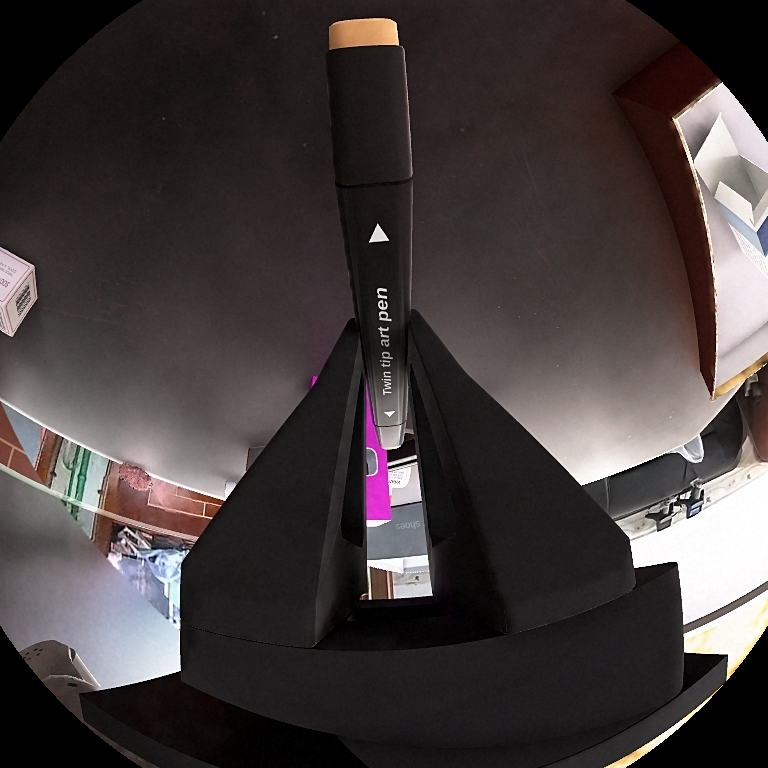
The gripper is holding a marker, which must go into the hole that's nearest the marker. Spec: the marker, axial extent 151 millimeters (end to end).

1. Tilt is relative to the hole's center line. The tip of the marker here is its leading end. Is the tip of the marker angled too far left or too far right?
Too far right
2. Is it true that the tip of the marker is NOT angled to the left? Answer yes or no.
yes
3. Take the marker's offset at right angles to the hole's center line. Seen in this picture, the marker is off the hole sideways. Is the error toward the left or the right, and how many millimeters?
Toward the right, 4 mm
